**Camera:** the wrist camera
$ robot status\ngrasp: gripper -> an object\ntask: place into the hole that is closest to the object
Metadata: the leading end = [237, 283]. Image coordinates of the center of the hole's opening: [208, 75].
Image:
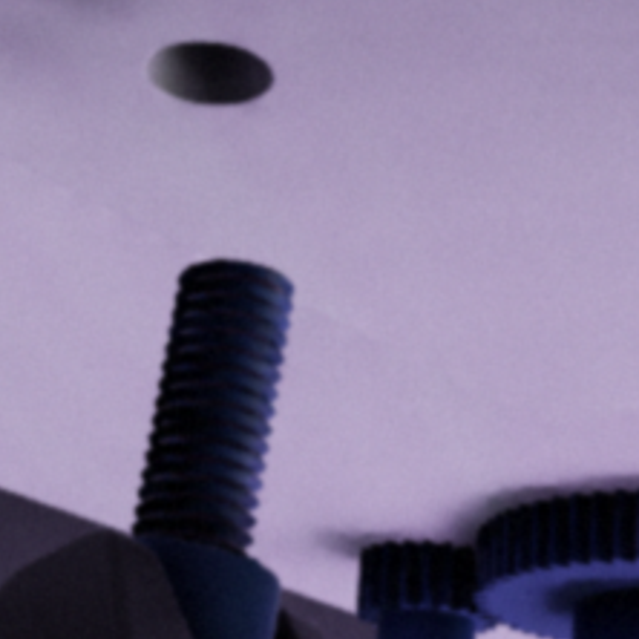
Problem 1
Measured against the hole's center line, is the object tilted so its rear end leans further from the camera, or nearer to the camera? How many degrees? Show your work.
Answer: If it were straight, the object would be seen about 68° from end-on
It's seen about 67° from end-on
Its rear end leans 68 - 67 = 1° nearer to the camera, so its leading end points further from the camera
=> 1 degree nearer
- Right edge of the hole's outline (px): [271, 81]
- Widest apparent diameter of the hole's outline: 125 px
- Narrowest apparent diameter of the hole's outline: 61 px
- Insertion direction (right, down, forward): [0.12, -0.95, 0.30]
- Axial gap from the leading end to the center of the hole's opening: 15.5 mm
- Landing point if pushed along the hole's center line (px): [257, 78]
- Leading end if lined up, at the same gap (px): [186, 280]
